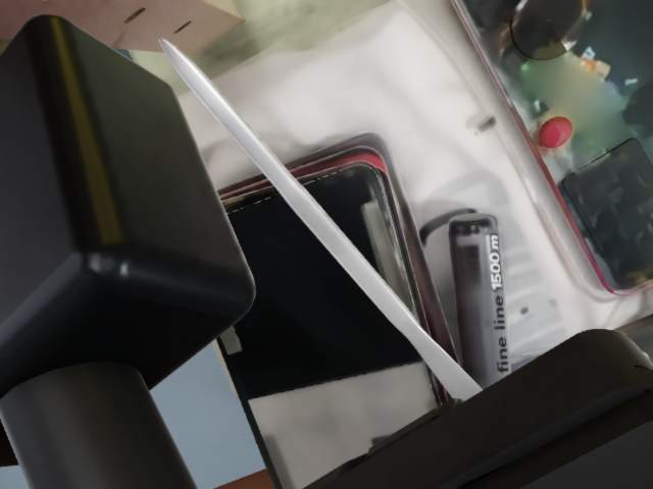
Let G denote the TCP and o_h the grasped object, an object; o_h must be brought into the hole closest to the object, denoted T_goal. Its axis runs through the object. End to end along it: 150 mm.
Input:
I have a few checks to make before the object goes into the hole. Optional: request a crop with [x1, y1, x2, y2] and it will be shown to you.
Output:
[70, 0, 260, 190]
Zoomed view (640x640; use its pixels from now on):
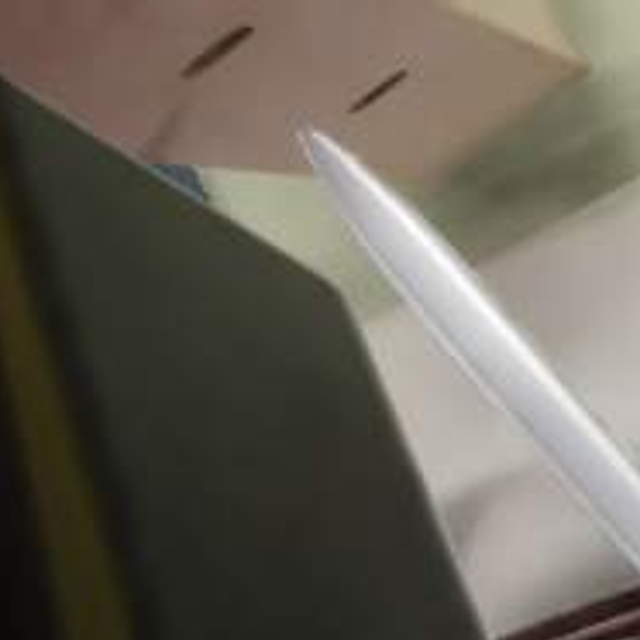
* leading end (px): (300, 126)
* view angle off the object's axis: 76°

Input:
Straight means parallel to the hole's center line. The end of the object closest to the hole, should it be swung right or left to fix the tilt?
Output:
It should be swung right.
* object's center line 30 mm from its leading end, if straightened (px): (537, 476)

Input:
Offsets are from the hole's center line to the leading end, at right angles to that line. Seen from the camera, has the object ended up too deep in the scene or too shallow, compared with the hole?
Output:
Too shallow

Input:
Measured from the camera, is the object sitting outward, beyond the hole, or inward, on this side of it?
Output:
Inward
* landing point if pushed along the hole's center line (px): (233, 27)
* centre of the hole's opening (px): (216, 52)
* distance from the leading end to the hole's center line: 3.3 mm
